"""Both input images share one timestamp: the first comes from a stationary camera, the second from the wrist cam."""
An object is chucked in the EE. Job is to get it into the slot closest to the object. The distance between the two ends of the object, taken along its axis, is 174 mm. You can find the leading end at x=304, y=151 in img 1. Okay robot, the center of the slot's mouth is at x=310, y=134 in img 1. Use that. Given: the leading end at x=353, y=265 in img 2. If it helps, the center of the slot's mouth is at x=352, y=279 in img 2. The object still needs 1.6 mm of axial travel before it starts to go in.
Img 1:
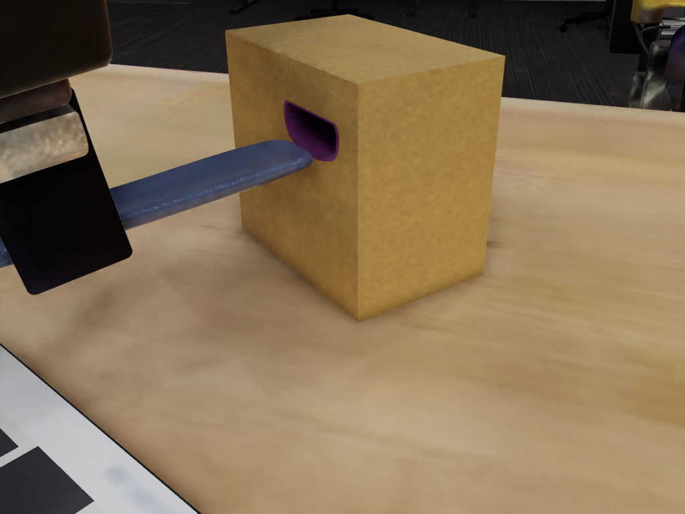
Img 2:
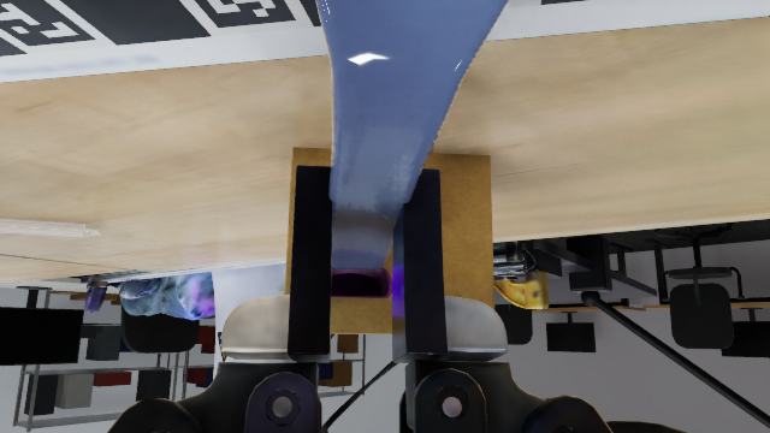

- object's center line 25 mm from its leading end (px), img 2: x=357, y=246
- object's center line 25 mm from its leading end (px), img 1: x=212, y=181
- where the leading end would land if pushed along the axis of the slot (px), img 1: x=310, y=149
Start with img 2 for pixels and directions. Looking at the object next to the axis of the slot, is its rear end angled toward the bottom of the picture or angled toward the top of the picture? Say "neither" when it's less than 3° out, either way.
up
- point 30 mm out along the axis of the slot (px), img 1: x=196, y=159
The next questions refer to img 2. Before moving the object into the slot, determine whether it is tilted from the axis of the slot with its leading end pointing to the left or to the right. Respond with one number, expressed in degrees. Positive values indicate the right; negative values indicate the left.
-1
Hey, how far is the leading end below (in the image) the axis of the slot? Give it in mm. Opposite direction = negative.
-4.1
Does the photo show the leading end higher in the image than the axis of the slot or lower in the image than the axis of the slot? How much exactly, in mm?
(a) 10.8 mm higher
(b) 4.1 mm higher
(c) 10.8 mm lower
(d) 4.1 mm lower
b
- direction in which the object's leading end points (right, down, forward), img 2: [-0.10, 0.31, 0.95]
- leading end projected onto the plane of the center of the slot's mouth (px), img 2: x=353, y=266
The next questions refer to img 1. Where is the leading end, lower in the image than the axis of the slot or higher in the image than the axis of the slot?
lower
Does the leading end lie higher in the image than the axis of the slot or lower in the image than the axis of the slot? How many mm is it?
3.7 mm lower
